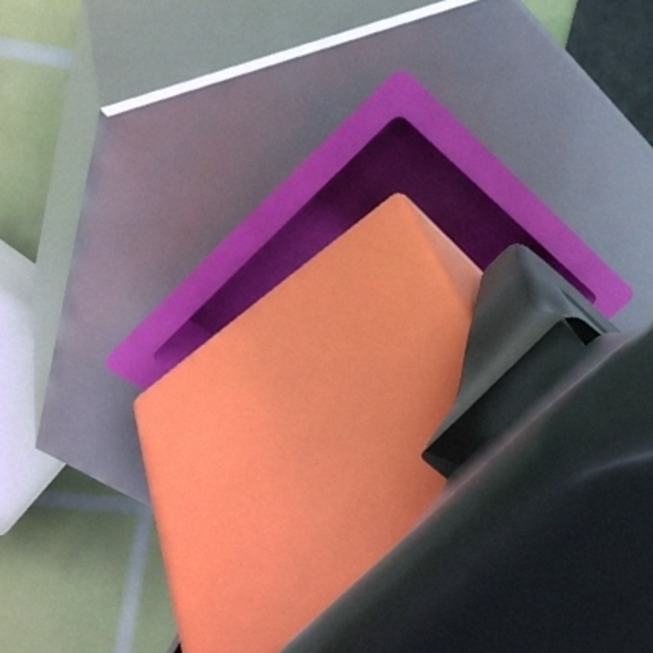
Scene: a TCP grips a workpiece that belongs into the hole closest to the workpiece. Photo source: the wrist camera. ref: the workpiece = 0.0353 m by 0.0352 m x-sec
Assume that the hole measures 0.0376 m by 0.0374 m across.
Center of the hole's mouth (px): [387, 326]
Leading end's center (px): [361, 372]
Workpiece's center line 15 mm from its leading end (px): [404, 476]
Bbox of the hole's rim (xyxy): [148, 111, 599, 498]
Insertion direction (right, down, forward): [-0.30, -0.51, 0.81]
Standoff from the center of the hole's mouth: 5.5 mm
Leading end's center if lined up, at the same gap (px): [401, 354]
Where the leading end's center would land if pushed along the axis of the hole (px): [349, 343]

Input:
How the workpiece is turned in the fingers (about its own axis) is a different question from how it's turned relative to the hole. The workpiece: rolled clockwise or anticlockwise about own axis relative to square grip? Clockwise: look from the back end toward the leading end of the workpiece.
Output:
Clockwise

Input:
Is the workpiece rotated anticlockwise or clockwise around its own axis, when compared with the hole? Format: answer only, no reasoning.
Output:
Clockwise

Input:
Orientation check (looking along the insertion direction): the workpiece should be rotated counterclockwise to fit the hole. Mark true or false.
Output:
True

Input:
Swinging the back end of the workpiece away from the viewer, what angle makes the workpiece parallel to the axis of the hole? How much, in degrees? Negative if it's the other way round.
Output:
-8

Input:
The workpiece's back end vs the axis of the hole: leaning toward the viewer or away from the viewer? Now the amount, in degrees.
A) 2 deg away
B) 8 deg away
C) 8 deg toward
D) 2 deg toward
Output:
B

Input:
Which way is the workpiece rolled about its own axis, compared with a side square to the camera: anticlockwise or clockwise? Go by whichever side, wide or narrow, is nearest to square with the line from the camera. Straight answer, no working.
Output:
Anticlockwise
